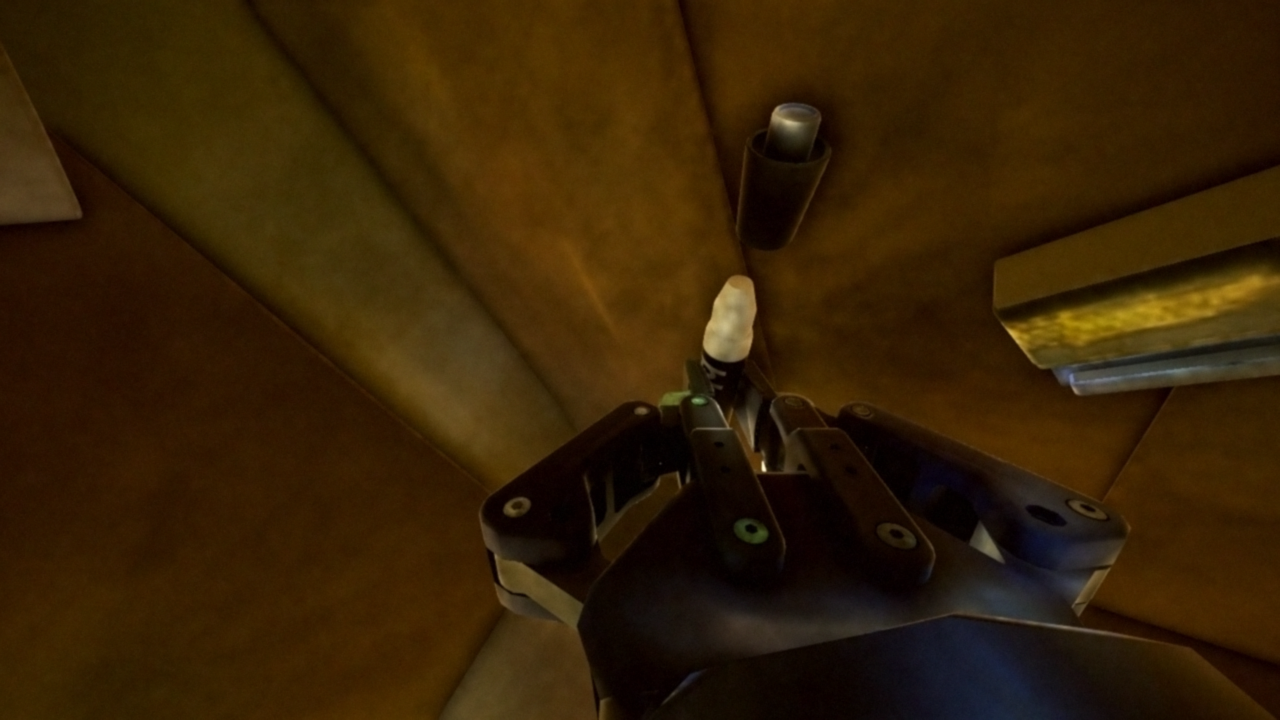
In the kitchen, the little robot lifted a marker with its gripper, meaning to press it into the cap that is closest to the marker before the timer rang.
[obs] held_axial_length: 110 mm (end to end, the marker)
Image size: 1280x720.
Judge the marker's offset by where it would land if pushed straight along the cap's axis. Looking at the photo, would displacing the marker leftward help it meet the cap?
No
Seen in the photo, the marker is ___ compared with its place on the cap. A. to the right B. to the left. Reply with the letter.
B
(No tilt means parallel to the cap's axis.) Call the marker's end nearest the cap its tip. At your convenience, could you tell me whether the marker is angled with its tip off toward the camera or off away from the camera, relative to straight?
Away
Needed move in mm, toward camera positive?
3.2 mm
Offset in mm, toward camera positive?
-3.2 mm
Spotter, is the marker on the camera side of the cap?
No
